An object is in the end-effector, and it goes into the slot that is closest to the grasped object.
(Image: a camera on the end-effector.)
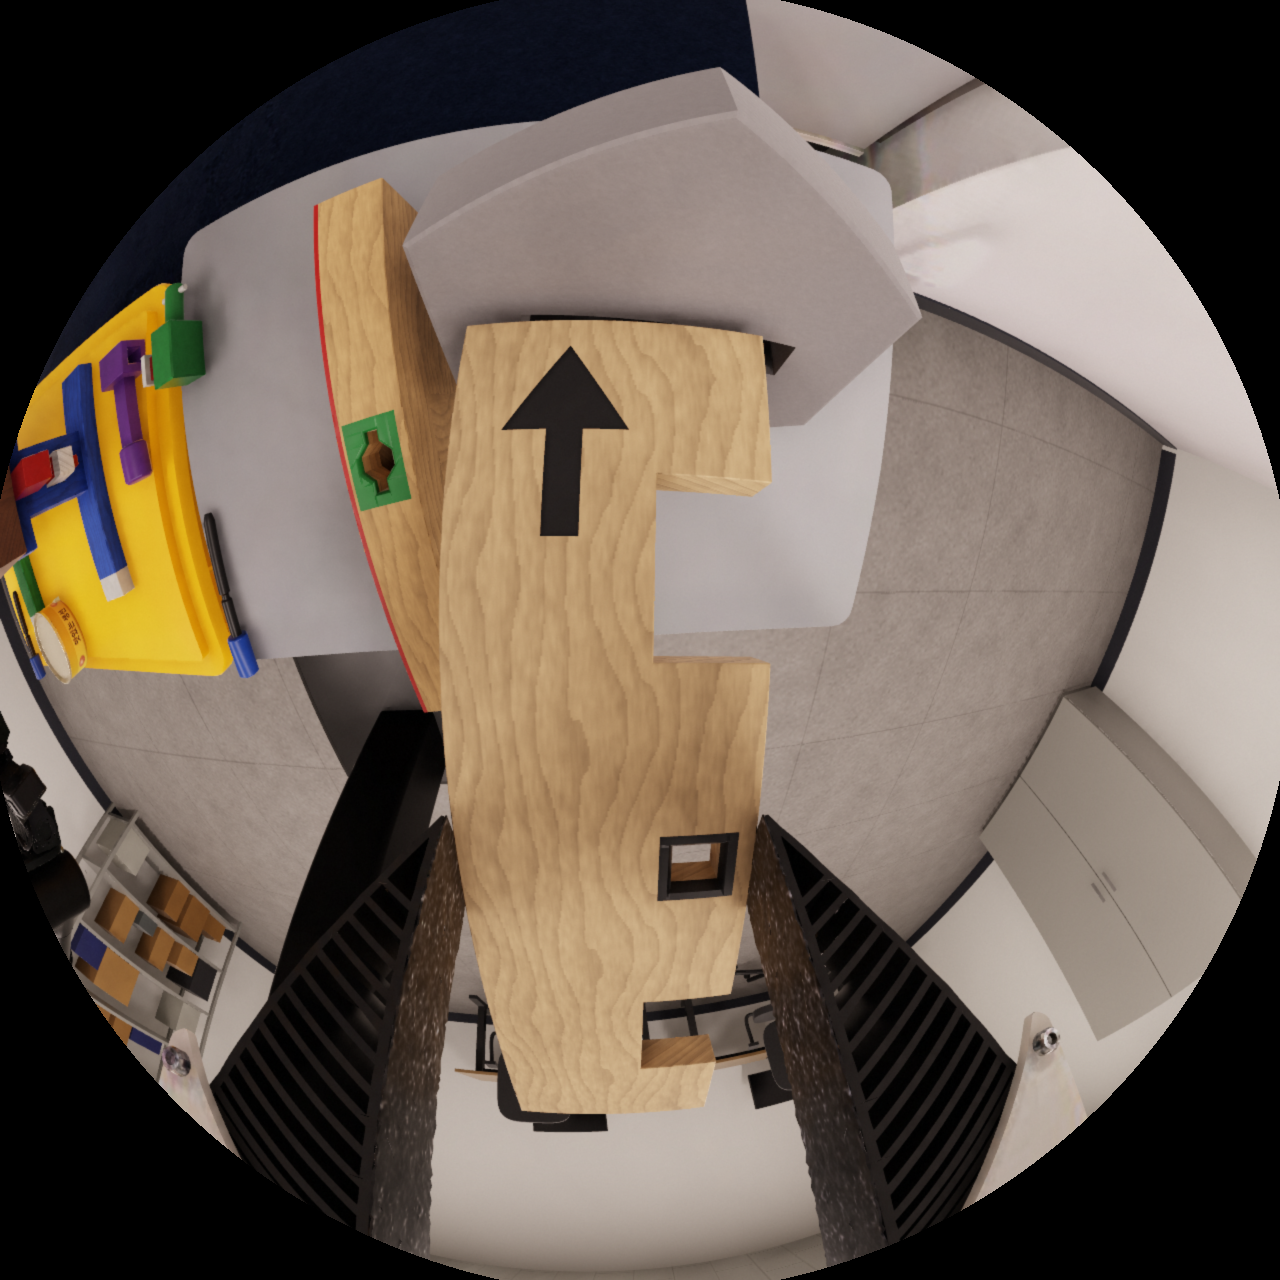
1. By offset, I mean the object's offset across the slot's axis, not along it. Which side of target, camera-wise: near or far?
Near.
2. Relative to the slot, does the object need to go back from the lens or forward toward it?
Back from the lens, 8.6 mm.
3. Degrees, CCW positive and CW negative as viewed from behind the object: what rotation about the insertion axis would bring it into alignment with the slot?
-3°
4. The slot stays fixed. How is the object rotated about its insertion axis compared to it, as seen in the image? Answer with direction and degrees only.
counterclockwise 3 degrees
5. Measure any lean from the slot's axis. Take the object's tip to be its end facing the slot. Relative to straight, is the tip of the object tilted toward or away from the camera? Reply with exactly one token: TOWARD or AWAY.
TOWARD
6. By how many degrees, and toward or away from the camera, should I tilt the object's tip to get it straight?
5 degrees, away from the camera.
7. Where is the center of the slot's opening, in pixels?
(659, 340)
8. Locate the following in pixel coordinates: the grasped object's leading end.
(614, 335)
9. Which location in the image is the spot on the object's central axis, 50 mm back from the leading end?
(607, 523)
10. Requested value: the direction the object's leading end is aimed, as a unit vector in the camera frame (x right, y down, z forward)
[0.02, -1.00, -0.07]
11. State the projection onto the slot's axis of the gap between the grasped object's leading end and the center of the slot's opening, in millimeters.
5.7 mm
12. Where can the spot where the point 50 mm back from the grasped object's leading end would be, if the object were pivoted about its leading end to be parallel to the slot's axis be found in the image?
(606, 519)
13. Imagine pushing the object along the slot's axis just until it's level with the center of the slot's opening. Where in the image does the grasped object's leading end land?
(615, 319)
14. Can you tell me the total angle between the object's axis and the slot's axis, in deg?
5°
